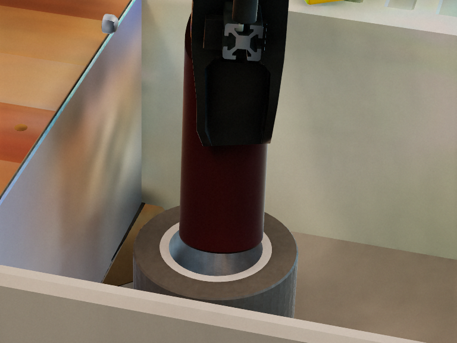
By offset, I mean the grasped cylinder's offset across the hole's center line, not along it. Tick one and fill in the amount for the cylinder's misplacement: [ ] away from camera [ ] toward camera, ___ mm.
Toward camera, 3.5 mm
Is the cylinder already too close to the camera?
Yes
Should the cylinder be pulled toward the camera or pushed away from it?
pushed
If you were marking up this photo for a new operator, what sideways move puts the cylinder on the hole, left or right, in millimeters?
Left, 1.5 mm
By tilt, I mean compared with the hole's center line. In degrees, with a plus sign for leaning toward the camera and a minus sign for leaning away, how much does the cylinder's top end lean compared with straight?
-11.0°
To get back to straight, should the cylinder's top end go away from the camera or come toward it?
Toward
